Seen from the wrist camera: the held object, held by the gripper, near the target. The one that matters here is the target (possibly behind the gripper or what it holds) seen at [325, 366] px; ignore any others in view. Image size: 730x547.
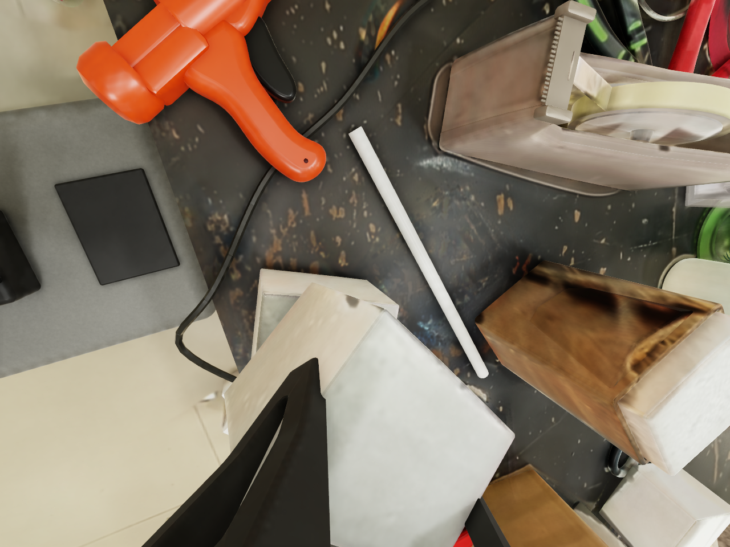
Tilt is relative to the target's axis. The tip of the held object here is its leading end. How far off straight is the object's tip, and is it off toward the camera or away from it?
5°, away from the camera
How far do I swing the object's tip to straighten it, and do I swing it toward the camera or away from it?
5°, toward the camera
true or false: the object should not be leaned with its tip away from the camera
true
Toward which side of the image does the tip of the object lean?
Left
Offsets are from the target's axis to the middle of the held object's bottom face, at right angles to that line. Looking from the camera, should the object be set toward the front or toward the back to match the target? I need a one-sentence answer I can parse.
It should be set toward the back.
